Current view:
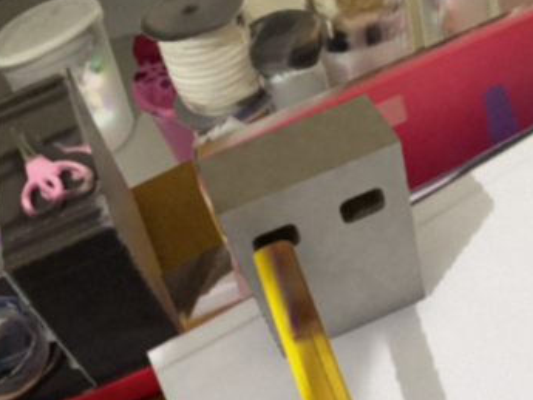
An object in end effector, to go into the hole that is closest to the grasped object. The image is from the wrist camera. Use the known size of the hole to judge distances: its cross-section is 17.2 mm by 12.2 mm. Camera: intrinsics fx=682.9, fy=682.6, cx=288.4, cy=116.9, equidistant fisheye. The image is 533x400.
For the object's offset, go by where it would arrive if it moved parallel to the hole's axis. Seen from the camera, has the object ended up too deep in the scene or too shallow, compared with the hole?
Too shallow

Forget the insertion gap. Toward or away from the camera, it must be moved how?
Away from the camera

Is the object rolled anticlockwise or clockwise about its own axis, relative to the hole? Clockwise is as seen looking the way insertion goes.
anticlockwise

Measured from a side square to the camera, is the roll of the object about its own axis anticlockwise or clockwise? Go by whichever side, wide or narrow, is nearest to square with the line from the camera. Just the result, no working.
anticlockwise

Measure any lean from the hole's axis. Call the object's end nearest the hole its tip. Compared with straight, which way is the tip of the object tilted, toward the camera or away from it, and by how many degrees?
Toward the camera, 14°

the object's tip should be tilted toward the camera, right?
no

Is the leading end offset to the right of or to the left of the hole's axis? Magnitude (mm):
left, 2 mm

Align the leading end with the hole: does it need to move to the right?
yes
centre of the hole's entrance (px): (276, 241)
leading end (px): (271, 247)
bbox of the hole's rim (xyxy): [249, 221, 302, 261]
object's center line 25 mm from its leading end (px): (294, 311)
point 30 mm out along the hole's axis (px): (302, 302)
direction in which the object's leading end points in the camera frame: [-0.31, -0.72, 0.62]
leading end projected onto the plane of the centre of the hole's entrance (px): (264, 228)
